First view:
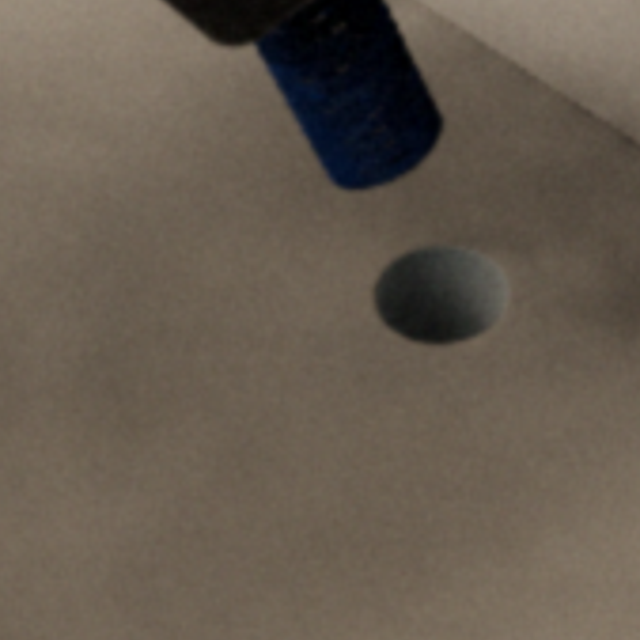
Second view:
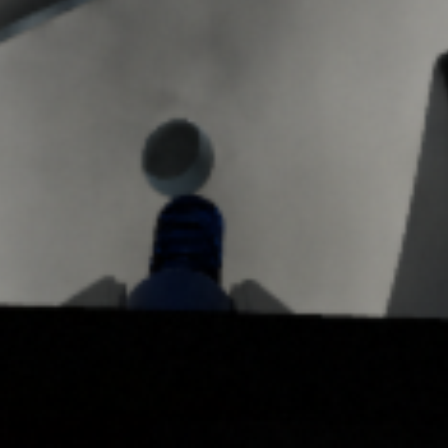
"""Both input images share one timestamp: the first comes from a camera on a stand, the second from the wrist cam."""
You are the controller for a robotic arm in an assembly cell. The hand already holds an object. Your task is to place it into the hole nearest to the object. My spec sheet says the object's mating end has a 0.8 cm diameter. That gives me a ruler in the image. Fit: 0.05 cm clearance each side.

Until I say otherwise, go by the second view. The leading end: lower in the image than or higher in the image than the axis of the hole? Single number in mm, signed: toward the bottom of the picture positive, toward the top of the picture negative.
4.4

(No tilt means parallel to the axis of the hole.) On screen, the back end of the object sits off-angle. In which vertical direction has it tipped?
Down

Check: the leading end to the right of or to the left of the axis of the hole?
left

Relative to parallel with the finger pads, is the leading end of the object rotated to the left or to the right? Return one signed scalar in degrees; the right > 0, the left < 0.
3

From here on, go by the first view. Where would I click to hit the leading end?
(385, 145)

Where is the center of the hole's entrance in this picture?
(442, 292)

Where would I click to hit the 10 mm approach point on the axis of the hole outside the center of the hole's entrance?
(449, 192)

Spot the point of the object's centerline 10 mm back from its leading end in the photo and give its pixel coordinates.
(323, 28)

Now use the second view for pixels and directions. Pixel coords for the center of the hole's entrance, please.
(178, 158)

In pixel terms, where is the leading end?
(190, 224)

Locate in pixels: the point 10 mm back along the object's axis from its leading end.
(184, 280)

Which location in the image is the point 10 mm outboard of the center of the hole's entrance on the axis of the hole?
(189, 174)

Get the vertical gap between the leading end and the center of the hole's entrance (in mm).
15.2 mm

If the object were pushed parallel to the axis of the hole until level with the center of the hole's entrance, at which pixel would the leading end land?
(172, 195)

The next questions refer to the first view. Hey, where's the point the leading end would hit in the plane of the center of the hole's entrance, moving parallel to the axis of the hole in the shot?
(379, 302)

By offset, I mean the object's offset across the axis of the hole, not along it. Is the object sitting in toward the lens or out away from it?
in

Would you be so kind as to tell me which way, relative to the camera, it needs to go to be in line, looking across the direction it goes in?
Away from the camera

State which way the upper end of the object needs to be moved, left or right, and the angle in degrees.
Right, 23 degrees
